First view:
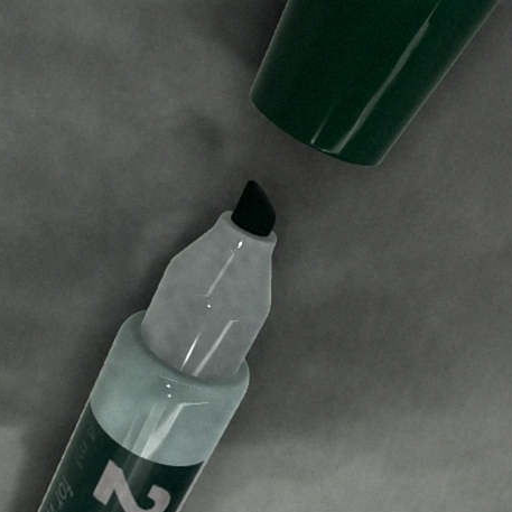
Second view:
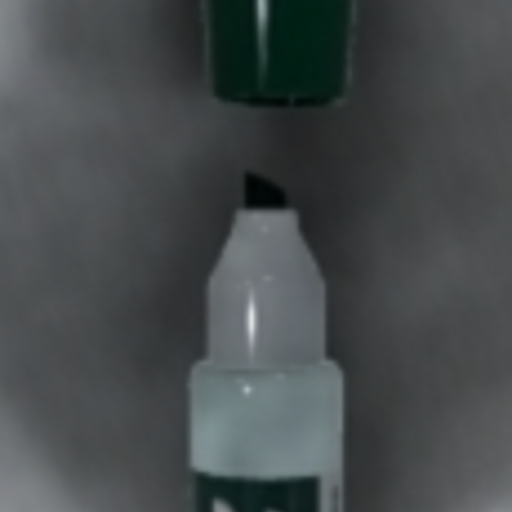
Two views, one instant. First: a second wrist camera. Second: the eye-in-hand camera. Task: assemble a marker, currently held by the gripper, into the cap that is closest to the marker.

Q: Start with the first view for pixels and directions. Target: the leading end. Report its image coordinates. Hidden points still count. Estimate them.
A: (260, 184)

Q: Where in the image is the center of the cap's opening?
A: (314, 127)

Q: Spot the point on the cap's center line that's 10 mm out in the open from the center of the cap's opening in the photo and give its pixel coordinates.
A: (269, 207)

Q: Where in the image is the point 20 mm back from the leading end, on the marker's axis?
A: (188, 331)

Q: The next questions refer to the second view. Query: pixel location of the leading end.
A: (257, 170)

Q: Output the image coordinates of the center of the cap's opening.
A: (278, 101)

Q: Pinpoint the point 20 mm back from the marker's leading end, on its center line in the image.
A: (258, 346)

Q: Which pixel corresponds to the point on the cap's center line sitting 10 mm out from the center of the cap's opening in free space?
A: (277, 189)

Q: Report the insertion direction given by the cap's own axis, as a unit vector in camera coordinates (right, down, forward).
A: [0.01, -0.97, -0.25]

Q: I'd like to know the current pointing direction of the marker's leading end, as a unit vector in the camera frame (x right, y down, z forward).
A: [-0.01, -0.98, -0.18]

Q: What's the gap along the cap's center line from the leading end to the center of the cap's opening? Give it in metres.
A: 0.0079 m

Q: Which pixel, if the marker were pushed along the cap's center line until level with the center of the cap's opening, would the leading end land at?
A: (258, 101)

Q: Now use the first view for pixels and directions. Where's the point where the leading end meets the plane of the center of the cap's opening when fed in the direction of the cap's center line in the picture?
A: (295, 120)

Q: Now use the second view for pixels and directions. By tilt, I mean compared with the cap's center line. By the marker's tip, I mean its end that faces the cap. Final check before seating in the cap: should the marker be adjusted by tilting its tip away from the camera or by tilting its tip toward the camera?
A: It should be adjusted by tilting its tip 4° toward the camera.

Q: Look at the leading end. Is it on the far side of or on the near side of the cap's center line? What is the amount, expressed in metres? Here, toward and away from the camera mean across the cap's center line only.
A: 0.0000 m

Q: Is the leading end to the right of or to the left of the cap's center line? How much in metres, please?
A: 0.0023 m left

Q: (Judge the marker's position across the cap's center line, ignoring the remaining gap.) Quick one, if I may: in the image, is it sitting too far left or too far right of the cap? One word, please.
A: left
